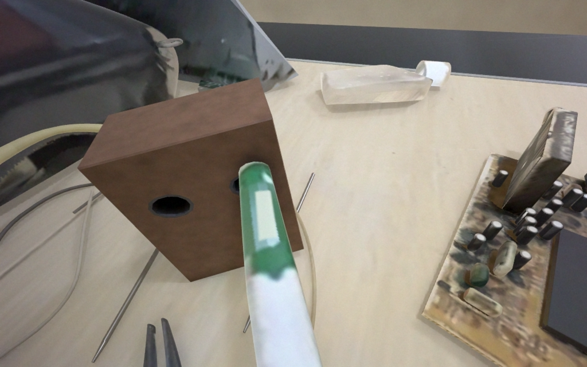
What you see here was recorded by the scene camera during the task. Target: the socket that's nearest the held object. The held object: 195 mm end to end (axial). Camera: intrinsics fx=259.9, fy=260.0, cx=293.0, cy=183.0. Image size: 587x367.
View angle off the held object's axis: 47 degrees
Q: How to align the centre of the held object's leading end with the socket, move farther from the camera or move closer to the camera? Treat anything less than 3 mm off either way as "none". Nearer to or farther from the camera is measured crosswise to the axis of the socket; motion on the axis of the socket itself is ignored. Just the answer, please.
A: Farther
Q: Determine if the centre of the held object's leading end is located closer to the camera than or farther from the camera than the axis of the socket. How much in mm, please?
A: Closer, 8.5 mm
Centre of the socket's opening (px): [250, 185]
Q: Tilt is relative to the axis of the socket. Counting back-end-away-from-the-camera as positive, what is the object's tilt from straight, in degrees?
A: 7 degrees
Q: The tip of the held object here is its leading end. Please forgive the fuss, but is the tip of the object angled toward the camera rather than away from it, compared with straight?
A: Yes
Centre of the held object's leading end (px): [254, 170]
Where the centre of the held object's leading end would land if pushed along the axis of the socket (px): [253, 166]
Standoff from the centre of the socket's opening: 2.1 mm
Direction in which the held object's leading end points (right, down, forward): [-0.22, -0.75, 0.62]
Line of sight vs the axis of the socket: 43 degrees
